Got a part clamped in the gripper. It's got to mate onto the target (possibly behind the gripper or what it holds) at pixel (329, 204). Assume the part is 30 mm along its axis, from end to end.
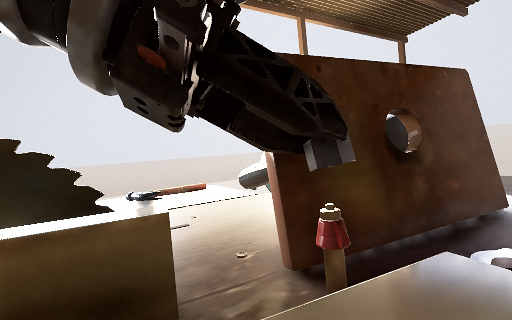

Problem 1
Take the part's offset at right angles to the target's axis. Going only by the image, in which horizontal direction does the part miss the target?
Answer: Rightward
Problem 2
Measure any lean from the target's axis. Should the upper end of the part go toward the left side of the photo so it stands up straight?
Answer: No
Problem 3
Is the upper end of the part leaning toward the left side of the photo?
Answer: Yes
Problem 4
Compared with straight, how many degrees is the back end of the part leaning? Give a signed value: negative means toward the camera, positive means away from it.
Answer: +5°
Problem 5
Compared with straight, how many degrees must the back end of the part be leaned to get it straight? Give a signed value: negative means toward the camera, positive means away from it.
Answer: -5°
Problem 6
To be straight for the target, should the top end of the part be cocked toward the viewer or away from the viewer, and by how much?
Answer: Toward the viewer, 5°
